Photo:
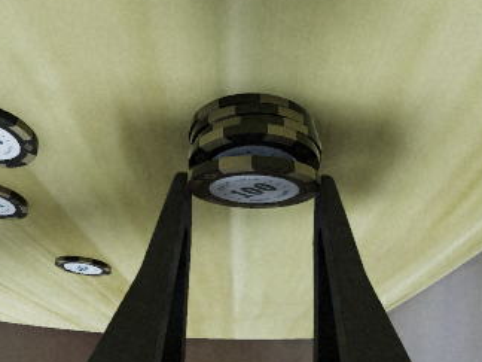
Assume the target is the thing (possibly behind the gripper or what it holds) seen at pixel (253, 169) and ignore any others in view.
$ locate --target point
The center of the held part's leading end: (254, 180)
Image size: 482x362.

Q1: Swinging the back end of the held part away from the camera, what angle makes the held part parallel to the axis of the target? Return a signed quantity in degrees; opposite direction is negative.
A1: -8
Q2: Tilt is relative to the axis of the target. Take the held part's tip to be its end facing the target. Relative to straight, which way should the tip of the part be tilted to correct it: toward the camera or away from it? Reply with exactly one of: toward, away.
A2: away
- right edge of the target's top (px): (320, 169)
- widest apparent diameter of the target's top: 131 px
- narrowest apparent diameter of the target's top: 63 px
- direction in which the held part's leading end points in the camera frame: [0.03, -0.94, 0.33]
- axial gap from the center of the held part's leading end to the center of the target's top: 4 mm
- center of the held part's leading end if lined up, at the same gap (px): (253, 180)
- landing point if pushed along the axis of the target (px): (254, 169)
